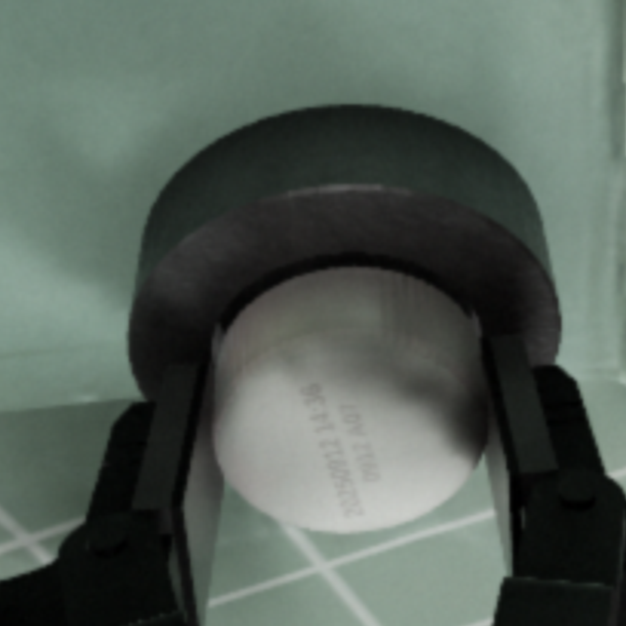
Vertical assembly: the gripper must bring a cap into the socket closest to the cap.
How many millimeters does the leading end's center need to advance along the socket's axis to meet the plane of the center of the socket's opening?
3.7 mm
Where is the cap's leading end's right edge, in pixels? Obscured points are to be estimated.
[482, 361]
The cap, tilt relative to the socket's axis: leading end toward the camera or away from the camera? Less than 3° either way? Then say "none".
Away
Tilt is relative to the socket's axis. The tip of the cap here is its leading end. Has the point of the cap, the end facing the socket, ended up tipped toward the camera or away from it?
Away from it
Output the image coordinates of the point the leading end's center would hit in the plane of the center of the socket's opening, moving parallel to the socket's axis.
[350, 349]
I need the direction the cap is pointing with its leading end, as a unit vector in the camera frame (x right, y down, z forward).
[-0.09, -0.51, 0.86]
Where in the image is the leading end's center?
[350, 367]
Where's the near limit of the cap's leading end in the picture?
[348, 264]
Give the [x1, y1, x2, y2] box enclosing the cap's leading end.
[217, 265, 482, 459]
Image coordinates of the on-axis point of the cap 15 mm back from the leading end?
[352, 440]
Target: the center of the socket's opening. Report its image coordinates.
[348, 350]
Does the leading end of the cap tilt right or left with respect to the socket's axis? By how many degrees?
0°
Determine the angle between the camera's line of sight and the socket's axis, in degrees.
48°
